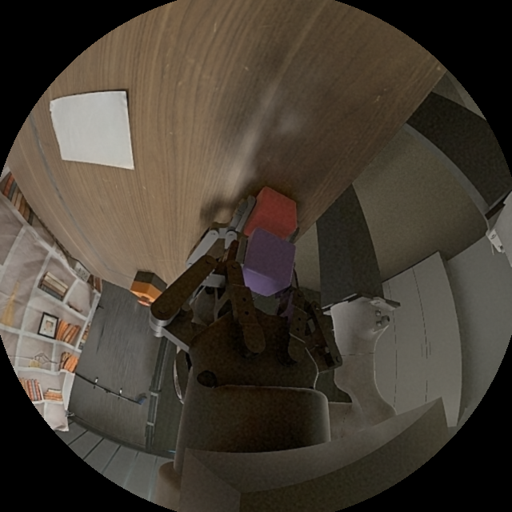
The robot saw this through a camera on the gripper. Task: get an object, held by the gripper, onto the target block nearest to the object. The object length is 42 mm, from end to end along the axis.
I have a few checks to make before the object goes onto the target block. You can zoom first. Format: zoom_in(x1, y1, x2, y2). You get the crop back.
zoom_in(200, 190, 340, 330)
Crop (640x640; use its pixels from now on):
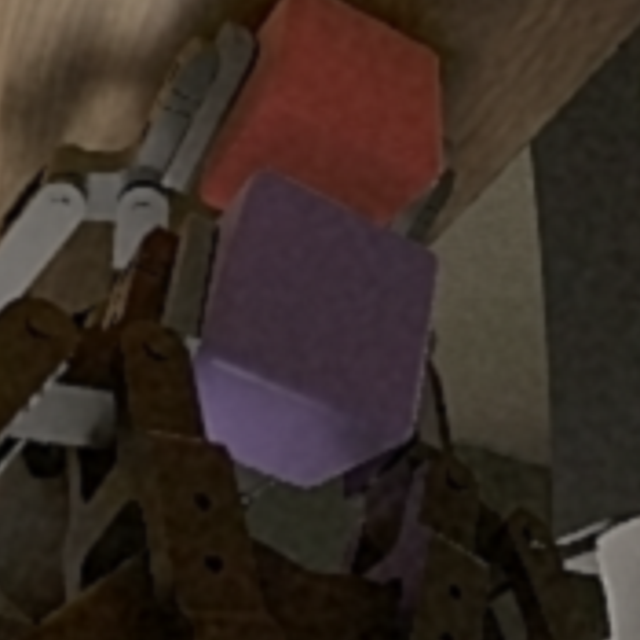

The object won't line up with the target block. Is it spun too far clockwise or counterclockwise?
It's spun 3° too far counterclockwise.

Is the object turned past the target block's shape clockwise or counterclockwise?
counterclockwise

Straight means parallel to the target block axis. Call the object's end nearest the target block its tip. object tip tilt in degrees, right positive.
7

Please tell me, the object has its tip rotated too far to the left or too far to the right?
Too far to the right.

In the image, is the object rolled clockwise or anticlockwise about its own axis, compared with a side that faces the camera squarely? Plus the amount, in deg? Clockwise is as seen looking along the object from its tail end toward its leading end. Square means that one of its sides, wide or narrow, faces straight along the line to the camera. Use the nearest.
19 deg clockwise
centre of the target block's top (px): [315, 190]
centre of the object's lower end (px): [309, 253]
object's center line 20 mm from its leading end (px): [288, 334]
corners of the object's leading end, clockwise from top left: [263, 158], [443, 251], [344, 328], [188, 256]
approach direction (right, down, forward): [0.12, -0.84, 0.53]
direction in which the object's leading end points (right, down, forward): [0.24, -0.82, 0.51]
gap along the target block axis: 17.3 mm
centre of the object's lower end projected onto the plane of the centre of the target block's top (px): [315, 190]
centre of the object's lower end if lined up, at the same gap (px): [308, 253]
